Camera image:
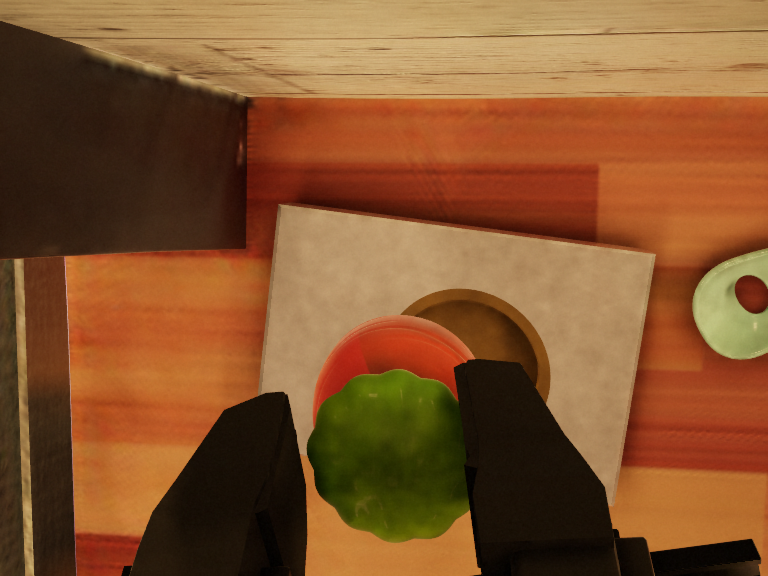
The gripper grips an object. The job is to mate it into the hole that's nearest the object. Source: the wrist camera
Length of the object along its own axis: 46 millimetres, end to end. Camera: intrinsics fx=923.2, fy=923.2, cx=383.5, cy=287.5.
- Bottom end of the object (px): (400, 399)
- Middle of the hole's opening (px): (461, 375)
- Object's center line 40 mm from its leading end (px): (394, 452)
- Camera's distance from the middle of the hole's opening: 25.7 cm
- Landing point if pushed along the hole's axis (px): (423, 350)
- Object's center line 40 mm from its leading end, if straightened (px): (374, 455)
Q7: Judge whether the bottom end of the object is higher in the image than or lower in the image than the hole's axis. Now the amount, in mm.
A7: Higher, 6.8 mm
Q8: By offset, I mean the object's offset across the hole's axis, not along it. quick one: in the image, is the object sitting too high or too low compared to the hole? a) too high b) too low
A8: a
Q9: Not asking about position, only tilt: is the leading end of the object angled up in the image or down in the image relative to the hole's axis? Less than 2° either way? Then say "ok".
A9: ok
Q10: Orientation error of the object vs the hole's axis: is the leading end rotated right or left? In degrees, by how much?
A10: Left, 5°
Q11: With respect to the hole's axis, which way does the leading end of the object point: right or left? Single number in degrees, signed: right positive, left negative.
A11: -5
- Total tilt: 5°
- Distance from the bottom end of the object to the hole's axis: 12.6 mm
